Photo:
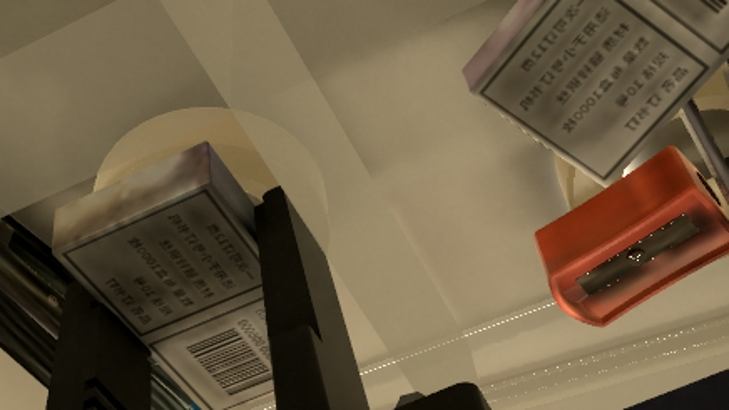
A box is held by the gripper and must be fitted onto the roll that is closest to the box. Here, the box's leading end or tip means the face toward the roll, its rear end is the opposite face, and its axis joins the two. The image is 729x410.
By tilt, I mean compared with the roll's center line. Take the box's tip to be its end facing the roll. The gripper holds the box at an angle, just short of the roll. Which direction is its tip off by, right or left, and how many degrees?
Left, 4 degrees
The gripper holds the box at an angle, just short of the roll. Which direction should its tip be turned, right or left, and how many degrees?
Right, 4 degrees
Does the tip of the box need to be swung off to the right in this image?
Yes.
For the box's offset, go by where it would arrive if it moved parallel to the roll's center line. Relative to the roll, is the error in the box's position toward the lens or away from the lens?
Toward the lens
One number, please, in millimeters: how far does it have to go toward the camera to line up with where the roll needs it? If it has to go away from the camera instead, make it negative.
-10 mm
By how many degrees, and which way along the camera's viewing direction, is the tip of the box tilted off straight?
3° toward the camera
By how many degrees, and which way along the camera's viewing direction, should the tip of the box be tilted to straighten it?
3° away from the camera
